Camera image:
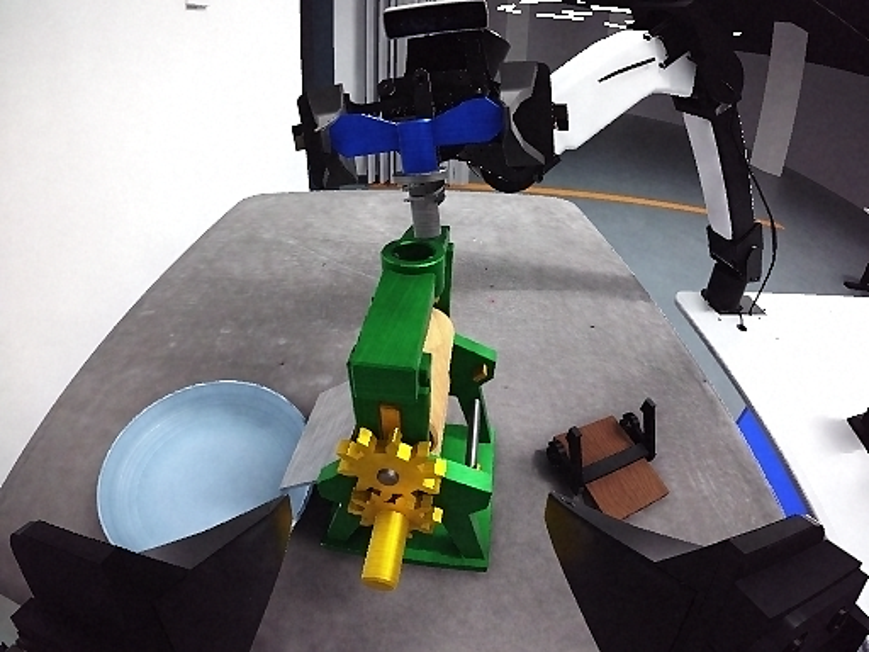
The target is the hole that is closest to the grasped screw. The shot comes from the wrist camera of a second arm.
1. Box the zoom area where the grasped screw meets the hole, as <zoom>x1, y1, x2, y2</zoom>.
<zoom>320, 130, 510, 320</zoom>
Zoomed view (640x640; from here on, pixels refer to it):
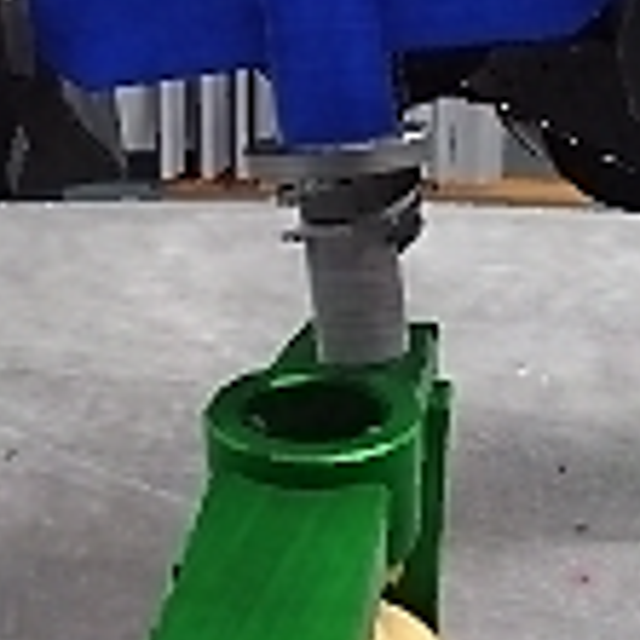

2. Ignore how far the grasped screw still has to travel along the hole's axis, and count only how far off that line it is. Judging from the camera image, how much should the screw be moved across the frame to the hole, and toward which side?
6.8 mm toward the left

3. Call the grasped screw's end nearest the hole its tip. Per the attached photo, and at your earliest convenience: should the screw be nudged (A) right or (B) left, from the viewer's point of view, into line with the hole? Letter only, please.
B

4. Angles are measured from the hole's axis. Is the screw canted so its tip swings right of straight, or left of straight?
Right

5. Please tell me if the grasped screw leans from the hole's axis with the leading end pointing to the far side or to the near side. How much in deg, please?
8 degrees to the near side

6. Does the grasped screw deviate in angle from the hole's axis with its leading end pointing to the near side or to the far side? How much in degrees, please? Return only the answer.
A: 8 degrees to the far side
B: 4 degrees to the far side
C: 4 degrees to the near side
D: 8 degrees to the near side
D
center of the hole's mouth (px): [314, 407]
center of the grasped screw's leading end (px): [365, 362]
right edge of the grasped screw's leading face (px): [410, 357]
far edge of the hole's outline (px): [315, 376]
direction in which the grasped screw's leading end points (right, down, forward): [0.11, 0.87, 0.48]
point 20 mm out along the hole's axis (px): [314, 270]
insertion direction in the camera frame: [-0.03, 0.81, 0.59]
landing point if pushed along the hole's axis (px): [364, 418]
